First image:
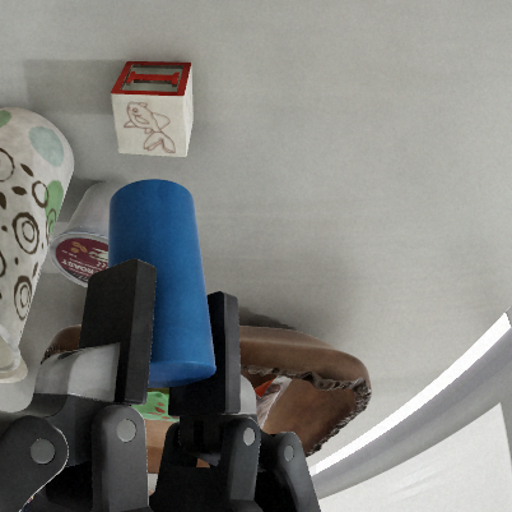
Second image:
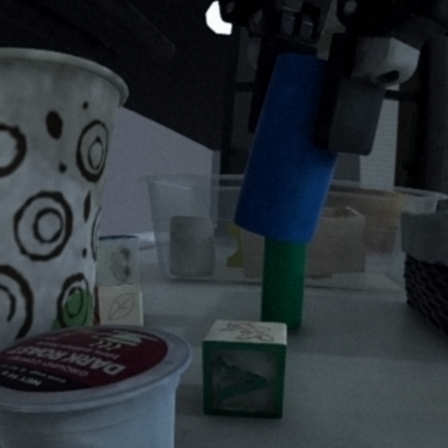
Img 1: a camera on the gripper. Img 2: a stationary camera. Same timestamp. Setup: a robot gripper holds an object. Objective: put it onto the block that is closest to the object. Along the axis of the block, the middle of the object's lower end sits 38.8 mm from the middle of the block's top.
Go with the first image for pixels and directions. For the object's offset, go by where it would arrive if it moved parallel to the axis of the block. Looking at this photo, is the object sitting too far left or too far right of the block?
It's sitting too far right.

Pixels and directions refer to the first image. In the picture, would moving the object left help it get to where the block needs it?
Yes

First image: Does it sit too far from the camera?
Yes.

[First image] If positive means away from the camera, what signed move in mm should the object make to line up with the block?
-3.4 mm

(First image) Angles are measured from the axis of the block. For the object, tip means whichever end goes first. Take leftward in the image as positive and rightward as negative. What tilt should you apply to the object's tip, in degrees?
-14°

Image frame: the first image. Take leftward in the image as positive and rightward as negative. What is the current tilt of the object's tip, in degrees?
14°

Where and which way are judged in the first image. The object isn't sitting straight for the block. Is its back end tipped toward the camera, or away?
Away

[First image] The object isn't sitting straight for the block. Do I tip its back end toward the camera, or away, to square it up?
Toward
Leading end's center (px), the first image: x=151, y=205
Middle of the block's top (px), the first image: x=149, y=126
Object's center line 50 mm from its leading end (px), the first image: x=158, y=343
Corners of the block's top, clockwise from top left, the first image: x=109, y=93, x=184, y=96, x=186, y=157, x=117, y=153
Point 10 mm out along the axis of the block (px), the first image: x=144, y=141
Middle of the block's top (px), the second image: x=247, y=330
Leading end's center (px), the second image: x=272, y=230
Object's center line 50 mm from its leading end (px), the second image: x=311, y=93
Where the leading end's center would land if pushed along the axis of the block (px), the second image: x=267, y=335
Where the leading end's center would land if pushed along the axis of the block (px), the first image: x=168, y=139

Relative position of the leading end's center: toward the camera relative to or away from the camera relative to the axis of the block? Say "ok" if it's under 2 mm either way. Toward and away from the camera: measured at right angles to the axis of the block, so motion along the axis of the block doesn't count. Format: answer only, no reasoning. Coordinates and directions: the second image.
Toward

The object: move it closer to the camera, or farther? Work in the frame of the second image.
Farther
